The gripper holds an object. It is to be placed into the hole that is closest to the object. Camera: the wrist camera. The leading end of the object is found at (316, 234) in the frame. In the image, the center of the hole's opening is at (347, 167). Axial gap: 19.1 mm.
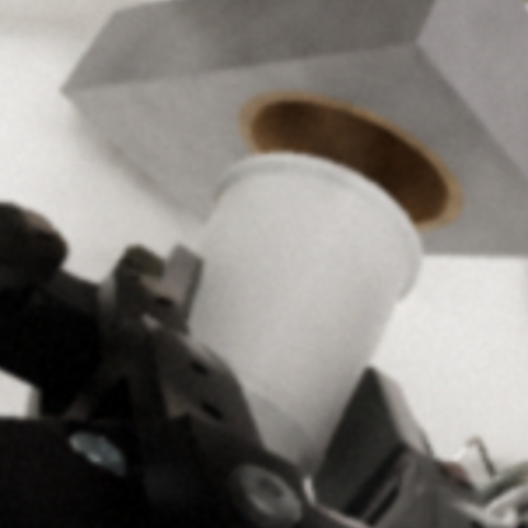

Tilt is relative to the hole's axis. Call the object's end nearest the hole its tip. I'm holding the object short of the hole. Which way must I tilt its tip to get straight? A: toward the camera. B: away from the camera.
A

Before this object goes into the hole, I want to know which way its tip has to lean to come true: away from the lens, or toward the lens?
Toward the lens

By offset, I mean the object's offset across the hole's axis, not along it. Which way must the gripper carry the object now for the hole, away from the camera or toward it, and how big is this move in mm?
Away from the camera, 2.9 mm.

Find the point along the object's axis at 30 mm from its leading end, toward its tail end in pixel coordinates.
(262, 341)

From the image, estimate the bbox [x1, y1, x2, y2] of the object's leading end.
[216, 151, 423, 306]

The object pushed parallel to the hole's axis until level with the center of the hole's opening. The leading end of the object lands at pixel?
(351, 162)

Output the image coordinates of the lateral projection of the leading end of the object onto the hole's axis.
(313, 238)

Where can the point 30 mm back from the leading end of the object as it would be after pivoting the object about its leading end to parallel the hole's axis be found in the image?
(254, 357)

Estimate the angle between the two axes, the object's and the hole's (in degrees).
17°
